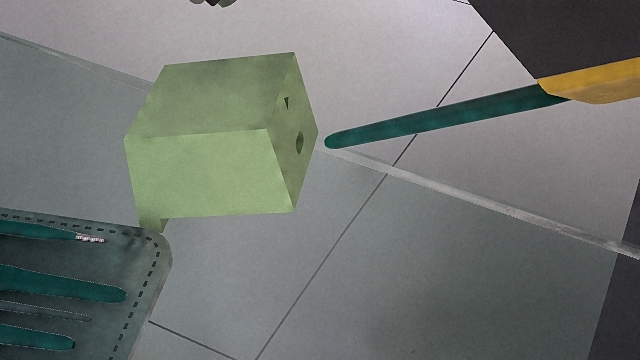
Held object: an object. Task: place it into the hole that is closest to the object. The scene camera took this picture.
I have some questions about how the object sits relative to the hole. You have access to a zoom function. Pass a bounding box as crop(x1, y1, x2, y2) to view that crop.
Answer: crop(260, 70, 430, 240)
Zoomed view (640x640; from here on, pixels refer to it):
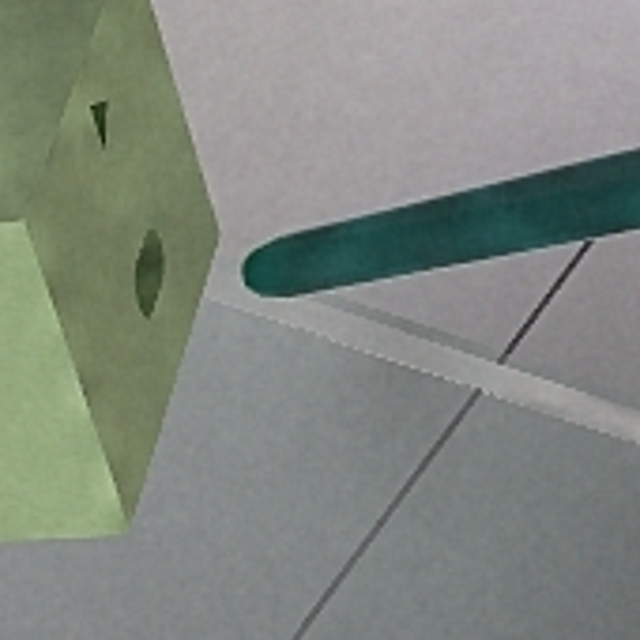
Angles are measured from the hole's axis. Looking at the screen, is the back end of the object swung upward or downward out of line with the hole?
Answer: upward
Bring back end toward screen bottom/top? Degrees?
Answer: Toward screen bottom, 8°
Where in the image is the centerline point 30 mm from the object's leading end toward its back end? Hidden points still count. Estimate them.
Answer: (635, 188)
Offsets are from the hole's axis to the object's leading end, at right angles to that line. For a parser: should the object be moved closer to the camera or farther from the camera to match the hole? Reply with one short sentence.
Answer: It should be moved closer to the camera.
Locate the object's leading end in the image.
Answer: (246, 275)
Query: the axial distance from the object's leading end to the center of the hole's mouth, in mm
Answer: 7.1 mm
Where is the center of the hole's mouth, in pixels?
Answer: (149, 272)
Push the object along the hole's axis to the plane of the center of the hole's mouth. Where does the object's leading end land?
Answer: (157, 281)
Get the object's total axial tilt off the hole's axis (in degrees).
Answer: 8°
